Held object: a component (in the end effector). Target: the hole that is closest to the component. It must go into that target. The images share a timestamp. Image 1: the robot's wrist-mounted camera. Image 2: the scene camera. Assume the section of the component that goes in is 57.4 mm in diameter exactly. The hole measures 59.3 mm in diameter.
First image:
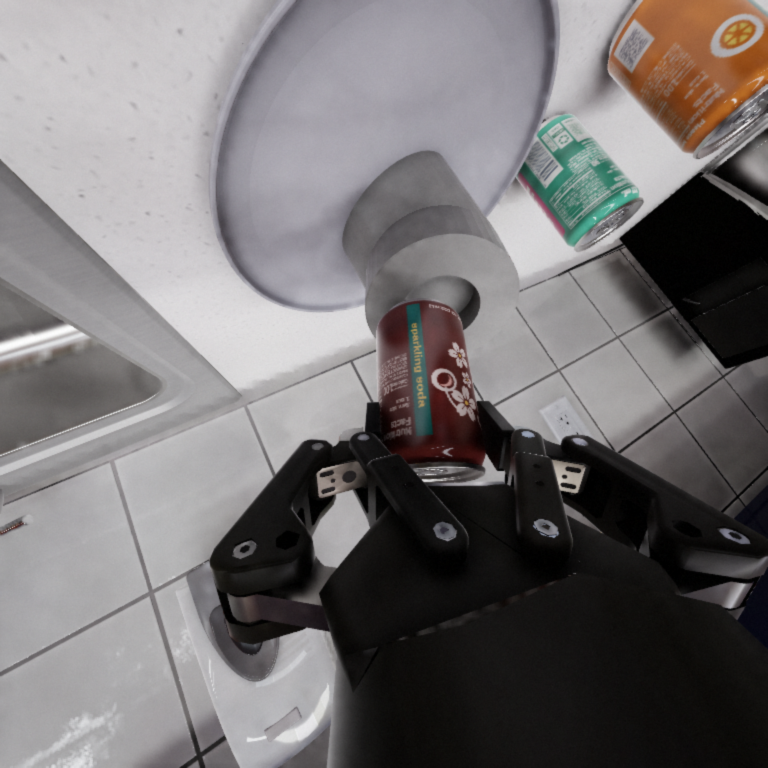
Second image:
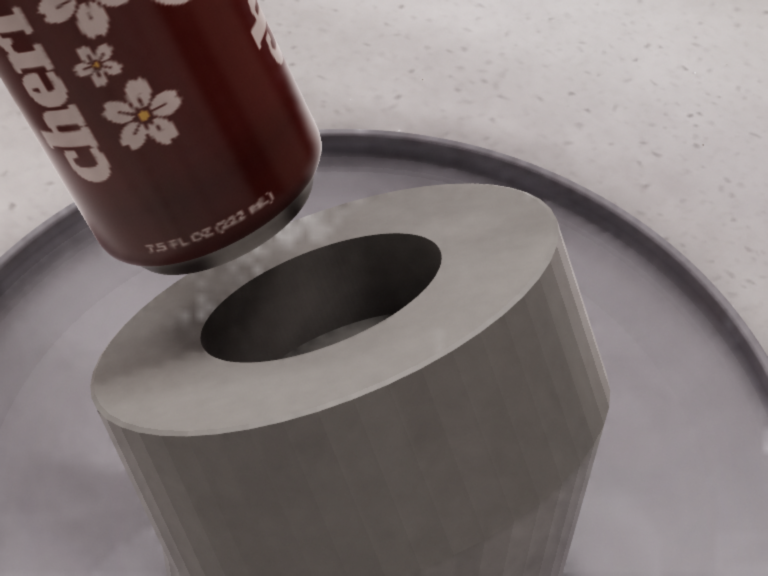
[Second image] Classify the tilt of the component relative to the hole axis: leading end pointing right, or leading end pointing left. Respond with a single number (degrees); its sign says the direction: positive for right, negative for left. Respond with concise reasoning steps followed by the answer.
Leading end at (224, 214)
50 mm back along its center line: (127, 34)
If it were straight, that would be at (143, 16)
The difference has a component of 20.0 px left
At about 4.53 px/mm, that's 20.0 / 4.53 = 4.4 mm
Its back end leans asin(4.4 / 50) = 5° that way, so its leading end points right
So: 5
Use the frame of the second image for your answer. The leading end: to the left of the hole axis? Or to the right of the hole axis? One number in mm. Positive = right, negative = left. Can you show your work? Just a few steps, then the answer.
Leading end at (224, 214), hole at (320, 294)
Gap along the axis ≈ 21.3 mm
Pushed straight in, it lands at (256, 292)
Its miss has a component of 57.7 px left
Scale that way ≈ 4.24 px/mm
Offset = 57.7 / 4.24 = 13.6 mm
So: -13.6
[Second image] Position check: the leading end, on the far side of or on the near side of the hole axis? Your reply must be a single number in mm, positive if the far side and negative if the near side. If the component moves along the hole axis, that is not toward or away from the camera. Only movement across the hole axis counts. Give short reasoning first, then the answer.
The second image: leading end at (224, 214), hole at (320, 294)
The first image: leading end at (417, 321), hole at (440, 310)
Let g be the gap along the axis, d the offset away from the second image's camera, and s the offset to the right in the second image
s ≈ -13.6 mm
In the second image it looks 25.9 mm out along the axis: 0.93 g + 0.37 d + 0.01 s = 25.9
In the first image it looks 2.7 mm out along the axis: 0.64 g - 0.76 d - 0.14 s = 2.7
Solving: g = 21.3 mm, d = 16.9 mm
So: 16.9
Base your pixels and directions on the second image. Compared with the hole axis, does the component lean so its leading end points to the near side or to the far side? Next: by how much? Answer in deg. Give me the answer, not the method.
Far side, 9 degrees
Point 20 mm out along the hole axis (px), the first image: (444, 328)
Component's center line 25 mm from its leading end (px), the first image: (420, 351)
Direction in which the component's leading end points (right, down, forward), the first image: [-0.02, -0.89, 0.46]
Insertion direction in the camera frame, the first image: [-0.02, -0.79, 0.62]
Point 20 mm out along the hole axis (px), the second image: (289, 218)
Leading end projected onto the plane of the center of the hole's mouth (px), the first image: (415, 302)
